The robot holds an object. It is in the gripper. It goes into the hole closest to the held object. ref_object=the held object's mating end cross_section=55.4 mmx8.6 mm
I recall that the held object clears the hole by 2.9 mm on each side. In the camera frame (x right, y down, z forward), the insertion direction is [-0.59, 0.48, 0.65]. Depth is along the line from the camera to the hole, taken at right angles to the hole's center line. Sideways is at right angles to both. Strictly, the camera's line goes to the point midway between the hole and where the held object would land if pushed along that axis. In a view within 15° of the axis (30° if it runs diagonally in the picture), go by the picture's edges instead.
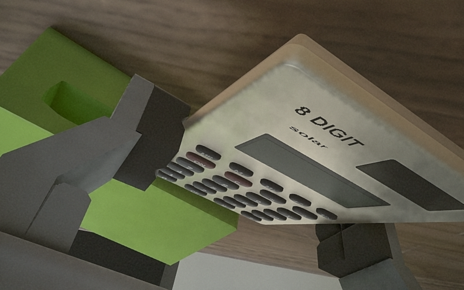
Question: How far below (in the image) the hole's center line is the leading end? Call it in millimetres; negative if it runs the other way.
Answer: 34.2
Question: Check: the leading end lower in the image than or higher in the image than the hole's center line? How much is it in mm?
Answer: lower, 34.2 mm
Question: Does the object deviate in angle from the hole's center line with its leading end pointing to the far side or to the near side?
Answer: far side
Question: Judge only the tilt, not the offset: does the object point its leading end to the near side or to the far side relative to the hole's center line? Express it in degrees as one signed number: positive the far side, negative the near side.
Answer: 20.2
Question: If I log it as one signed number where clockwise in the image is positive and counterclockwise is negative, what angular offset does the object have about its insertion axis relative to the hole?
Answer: -2.1°
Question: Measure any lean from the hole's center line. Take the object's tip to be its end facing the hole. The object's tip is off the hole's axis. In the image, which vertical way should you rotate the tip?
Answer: Down
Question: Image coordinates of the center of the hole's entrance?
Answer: [127, 134]
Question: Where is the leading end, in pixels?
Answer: [203, 189]
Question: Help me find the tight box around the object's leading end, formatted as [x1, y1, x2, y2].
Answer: [136, 152, 259, 220]
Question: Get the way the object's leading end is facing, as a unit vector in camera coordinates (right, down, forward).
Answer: [-0.48, 0.19, 0.85]
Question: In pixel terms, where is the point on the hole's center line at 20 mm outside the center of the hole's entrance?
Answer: [150, 104]
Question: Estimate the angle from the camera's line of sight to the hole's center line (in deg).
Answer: 39.0 degrees
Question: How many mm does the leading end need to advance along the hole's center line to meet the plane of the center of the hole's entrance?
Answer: 9.1 mm
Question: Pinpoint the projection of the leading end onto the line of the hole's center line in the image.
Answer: [137, 121]
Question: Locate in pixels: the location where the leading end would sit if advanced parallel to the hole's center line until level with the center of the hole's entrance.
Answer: [190, 198]
